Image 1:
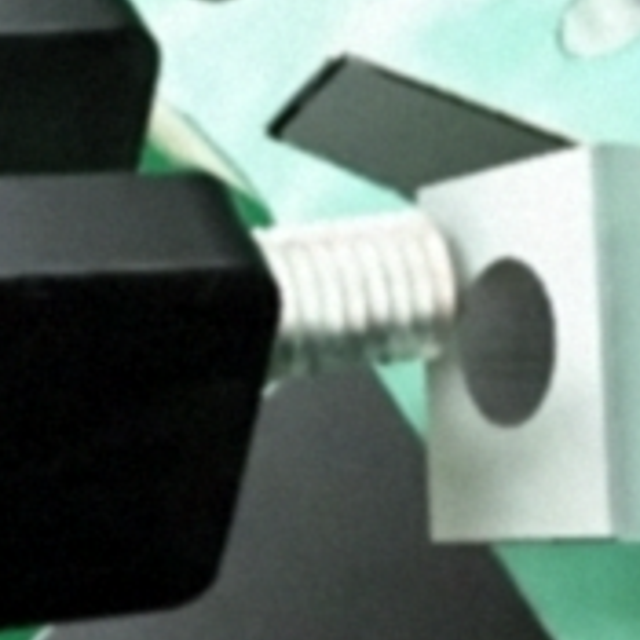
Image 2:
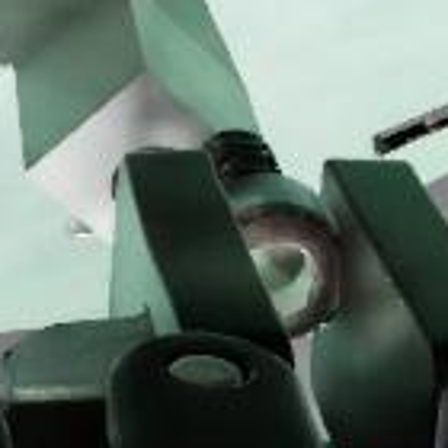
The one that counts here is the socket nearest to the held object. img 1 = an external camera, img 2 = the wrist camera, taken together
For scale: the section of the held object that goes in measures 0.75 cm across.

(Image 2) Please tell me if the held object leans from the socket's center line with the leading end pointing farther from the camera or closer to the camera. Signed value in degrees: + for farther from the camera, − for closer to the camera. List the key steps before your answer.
If it were straight, the held object would be seen about 32° from end-on
It's seen about 23° from end-on
Its tail end leans 32 - 23 = 9° closer to the camera, so its leading end points farther from the camera
Final answer: 9
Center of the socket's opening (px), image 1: (506, 342)
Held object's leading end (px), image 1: (418, 285)
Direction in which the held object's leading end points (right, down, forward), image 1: [0.92, -0.08, 0.39]
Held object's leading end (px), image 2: (235, 168)
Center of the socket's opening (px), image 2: (155, 185)
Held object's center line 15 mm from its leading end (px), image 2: (260, 234)
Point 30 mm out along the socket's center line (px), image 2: (199, 388)
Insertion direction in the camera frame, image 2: [0.00, -0.38, 0.92]
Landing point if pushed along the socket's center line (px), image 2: (233, 164)
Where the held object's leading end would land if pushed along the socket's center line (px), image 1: (430, 286)
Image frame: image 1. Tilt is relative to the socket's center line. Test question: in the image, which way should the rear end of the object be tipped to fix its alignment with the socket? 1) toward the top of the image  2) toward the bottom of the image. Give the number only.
1
